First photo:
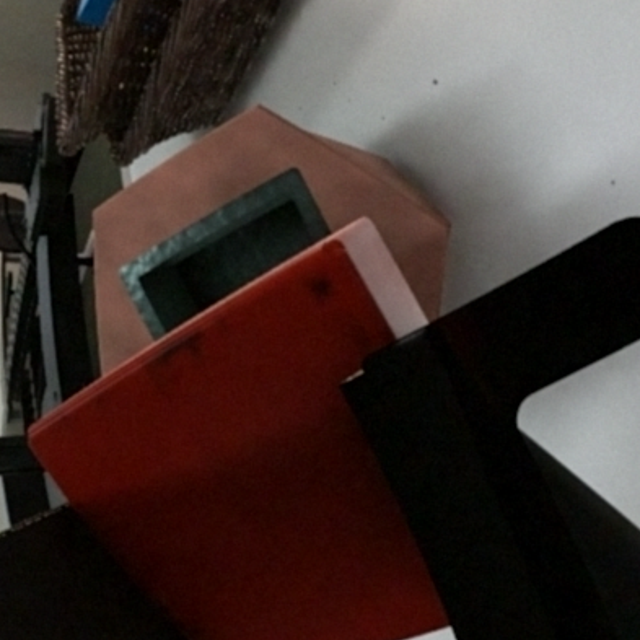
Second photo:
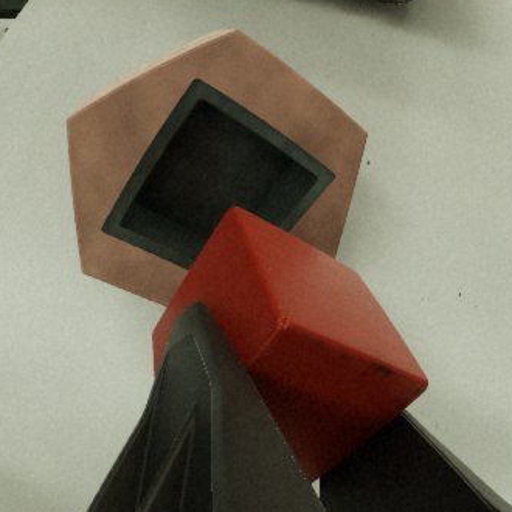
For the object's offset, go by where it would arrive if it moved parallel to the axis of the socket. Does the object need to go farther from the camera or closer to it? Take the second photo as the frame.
Closer to the camera, by 24.4 mm.
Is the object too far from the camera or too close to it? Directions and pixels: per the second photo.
Too far from the camera, by 24.4 mm.
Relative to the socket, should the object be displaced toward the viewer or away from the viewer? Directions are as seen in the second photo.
Toward the viewer
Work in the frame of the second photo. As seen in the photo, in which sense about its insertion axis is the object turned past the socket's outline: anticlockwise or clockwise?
anticlockwise
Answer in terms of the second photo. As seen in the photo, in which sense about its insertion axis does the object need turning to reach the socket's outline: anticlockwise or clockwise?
clockwise
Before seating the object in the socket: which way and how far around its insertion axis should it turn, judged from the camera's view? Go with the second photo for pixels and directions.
clockwise 4°
